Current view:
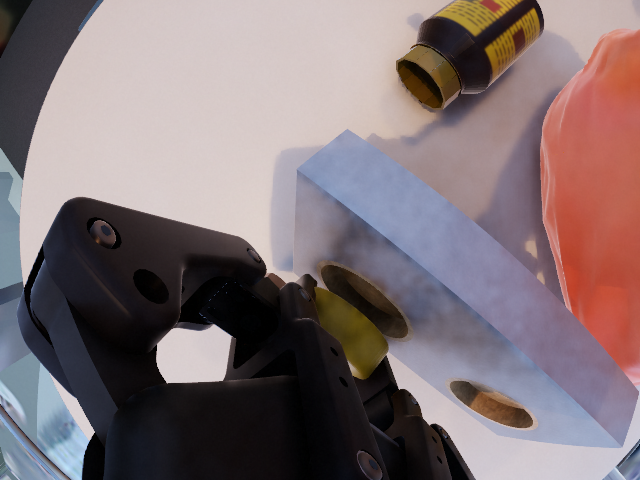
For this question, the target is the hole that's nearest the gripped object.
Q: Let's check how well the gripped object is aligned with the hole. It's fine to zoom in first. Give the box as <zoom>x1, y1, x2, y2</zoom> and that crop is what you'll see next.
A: <zoom>280, 180, 460, 360</zoom>
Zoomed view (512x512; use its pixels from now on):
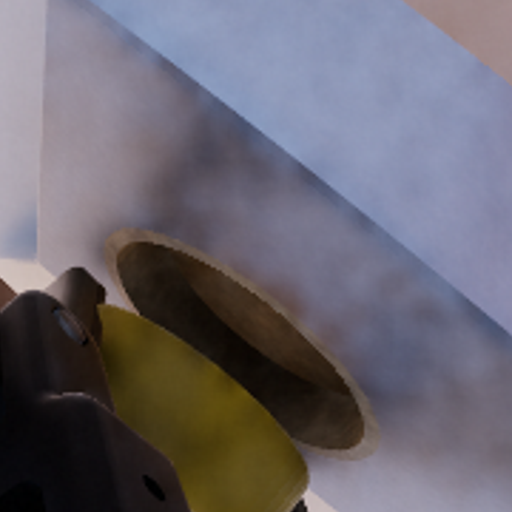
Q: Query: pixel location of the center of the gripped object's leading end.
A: (198, 396)
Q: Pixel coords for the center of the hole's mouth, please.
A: (234, 352)
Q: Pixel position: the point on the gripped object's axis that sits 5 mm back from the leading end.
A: (176, 422)
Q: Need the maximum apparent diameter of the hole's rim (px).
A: 307
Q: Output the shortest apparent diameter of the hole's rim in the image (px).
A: 101
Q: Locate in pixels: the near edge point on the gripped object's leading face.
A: (225, 364)
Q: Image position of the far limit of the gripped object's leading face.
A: (178, 420)
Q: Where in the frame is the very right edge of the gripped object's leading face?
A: (307, 486)
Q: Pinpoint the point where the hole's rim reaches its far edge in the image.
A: (207, 385)
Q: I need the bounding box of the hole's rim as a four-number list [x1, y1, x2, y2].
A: [116, 241, 363, 450]
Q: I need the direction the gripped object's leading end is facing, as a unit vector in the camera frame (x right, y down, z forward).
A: [0.65, -0.66, 0.37]
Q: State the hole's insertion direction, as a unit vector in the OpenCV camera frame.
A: [0.65, -0.66, 0.38]
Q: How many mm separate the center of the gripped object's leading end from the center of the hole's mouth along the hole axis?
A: 5.8 mm
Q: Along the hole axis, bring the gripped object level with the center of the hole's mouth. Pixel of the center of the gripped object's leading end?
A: (222, 368)
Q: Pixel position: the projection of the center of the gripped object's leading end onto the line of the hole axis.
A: (209, 383)
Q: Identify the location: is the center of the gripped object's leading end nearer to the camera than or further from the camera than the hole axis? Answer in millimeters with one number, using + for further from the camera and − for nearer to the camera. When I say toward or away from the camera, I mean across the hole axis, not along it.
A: +9.2
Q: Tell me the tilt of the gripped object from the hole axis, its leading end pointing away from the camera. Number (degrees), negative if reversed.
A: 0
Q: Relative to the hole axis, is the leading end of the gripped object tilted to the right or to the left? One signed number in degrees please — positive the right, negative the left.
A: 0
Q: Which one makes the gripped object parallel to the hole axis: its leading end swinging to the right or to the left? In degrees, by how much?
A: 0°
